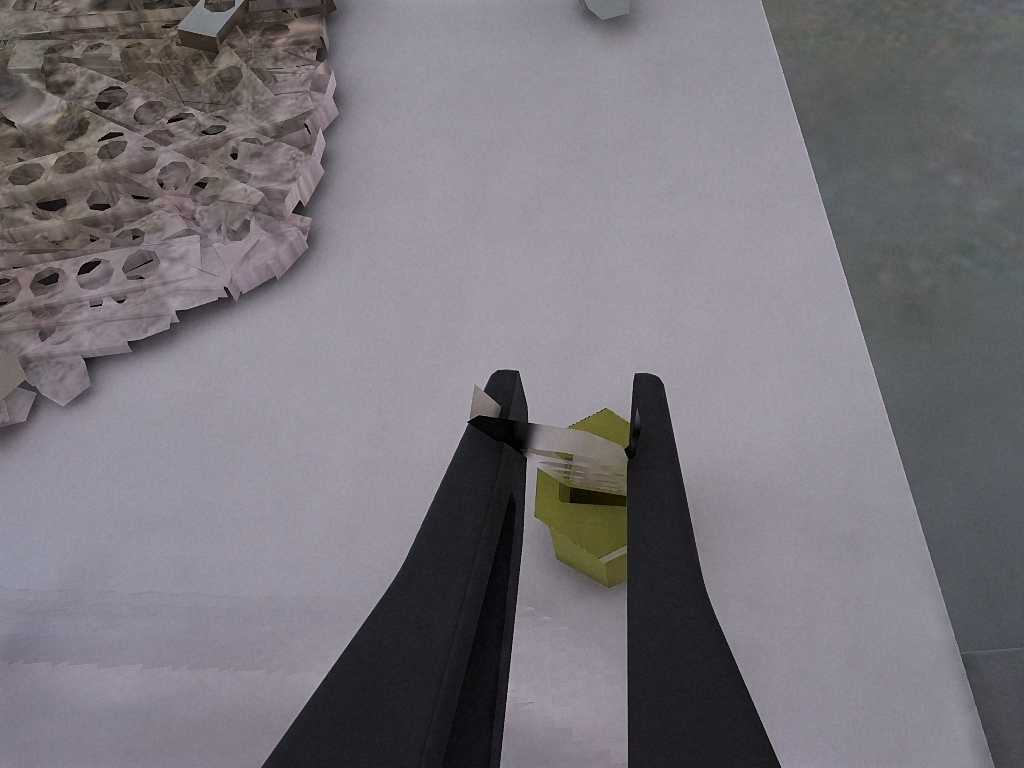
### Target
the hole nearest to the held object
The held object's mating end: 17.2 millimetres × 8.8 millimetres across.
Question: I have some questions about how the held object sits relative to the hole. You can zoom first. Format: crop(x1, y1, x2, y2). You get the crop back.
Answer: crop(510, 370, 730, 590)
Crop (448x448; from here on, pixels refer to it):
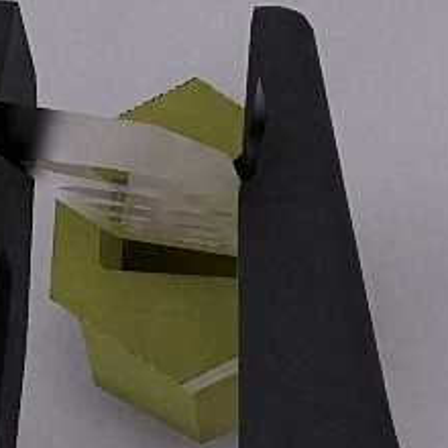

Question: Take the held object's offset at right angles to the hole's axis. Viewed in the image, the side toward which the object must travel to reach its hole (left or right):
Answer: Left

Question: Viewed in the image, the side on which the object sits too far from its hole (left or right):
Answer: Right

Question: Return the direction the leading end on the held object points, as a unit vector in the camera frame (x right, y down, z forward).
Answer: [0.14, 0.18, 0.97]

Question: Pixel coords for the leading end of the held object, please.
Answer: (203, 211)

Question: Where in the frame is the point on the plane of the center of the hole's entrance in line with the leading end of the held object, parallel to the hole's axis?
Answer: (206, 219)

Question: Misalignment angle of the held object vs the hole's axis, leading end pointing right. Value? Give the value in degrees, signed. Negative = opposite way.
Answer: 1

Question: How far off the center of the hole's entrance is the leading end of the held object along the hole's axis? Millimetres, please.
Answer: Can't tell exactly from nearly end-on: roughly 0 to 15 mm. A look from the side would settle it.

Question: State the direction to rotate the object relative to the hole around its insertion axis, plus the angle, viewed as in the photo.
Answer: counterclockwise, 6°

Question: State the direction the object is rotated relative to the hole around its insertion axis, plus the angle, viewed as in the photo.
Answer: clockwise, 6°

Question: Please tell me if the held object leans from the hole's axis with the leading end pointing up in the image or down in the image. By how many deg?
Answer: 1° up

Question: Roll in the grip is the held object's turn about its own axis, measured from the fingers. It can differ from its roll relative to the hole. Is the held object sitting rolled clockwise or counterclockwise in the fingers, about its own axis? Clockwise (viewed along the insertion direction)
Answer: Clockwise

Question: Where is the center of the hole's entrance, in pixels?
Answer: (187, 228)

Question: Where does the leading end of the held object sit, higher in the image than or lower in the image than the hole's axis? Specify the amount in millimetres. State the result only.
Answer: 1 mm higher

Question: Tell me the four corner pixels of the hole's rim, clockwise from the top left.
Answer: (103, 177), (277, 187), (272, 280), (97, 269)

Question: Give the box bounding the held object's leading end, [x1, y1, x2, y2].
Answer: [113, 160, 290, 262]
